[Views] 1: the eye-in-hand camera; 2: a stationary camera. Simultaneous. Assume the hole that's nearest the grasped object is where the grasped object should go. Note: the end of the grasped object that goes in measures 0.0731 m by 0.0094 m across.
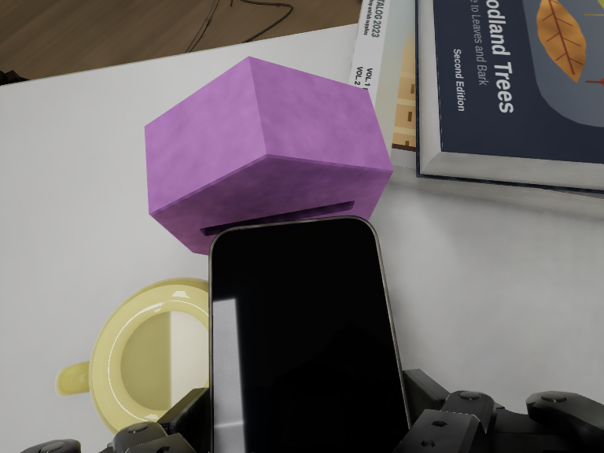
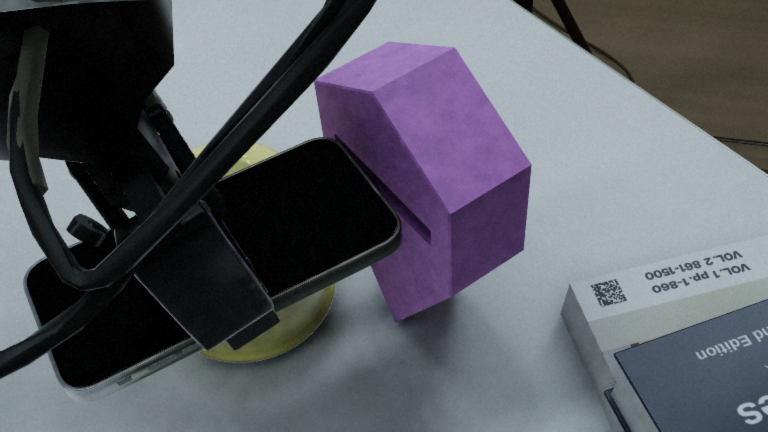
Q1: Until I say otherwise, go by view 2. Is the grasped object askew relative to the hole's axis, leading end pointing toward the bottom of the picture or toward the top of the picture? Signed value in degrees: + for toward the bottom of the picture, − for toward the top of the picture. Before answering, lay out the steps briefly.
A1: Leading end at [370, 184]
50 mm back along its center line: [267, 232]
If it were straight, that would be at [272, 240]
The difference has a component of 9.5 px toward the top of the picture
At about 2.37 px/mm, that's 9.5 / 2.37 = 4.0 mm
Its back end leans asin(4.0 / 50) = 5° that way, so its leading end points toward the bottom of the picture
=> 5
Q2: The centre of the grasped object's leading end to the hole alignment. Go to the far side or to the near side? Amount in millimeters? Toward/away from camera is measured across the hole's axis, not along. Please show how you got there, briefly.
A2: View 2: leading end at [370, 184], hole at [380, 187]
View 1: leading end at [291, 223], hole at [278, 218]
Let g be the gap along the axis, d the offset away from view 2's camera, and s the offset downward in view 2
s ≈ -3.6 mm
In view 2 it looks 3.4 mm out along the axis: 0.94 g + 0.34 d = 3.4
In view 1 it looks 5.2 mm across the axis (right is positive): -0.6 d + 0.8 s = 5.2
Solving: g = 8.5 mm, d = -13.5 mm
=> Far side, 13.5 mm
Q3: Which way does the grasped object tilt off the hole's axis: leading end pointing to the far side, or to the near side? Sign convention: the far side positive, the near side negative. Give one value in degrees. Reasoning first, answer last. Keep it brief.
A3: If it were straight, the grasped object would be seen about 71° from end-on
It's seen about 74° from end-on
Its back end leans 74 - 71 = 3° to the far side, so its leading end points to the near side
=> -3
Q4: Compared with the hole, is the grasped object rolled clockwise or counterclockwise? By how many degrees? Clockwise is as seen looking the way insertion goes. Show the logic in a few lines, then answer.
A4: Across its leading end, its midline runs from [338, 144] to [405, 228]
Matched to the hole, that would run from [338, 143] to [405, 229]
So it's rolled about 2° counterclockwise
=> Counterclockwise, 2°
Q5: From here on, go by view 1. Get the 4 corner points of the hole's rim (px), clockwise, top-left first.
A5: [198, 228], [355, 200], [351, 209], [205, 236]
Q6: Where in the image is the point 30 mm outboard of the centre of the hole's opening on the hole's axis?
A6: [289, 278]
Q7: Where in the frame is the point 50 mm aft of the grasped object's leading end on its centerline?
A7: [302, 340]
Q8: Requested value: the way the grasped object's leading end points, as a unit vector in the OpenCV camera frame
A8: [-0.10, -0.94, 0.34]
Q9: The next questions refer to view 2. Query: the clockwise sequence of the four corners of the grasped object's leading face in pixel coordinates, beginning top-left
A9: [337, 137], [404, 221], [405, 235], [339, 151]
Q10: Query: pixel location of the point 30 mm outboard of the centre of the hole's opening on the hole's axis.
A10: [326, 219]
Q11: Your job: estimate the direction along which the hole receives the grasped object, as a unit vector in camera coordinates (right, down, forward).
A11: [0.81, -0.48, 0.33]
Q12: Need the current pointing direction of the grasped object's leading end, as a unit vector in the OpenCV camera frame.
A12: [0.87, -0.42, 0.28]
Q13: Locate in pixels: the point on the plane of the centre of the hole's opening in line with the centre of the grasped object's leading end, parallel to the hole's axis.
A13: [385, 175]
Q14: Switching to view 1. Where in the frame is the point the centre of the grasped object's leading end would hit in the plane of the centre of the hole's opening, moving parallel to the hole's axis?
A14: [288, 206]
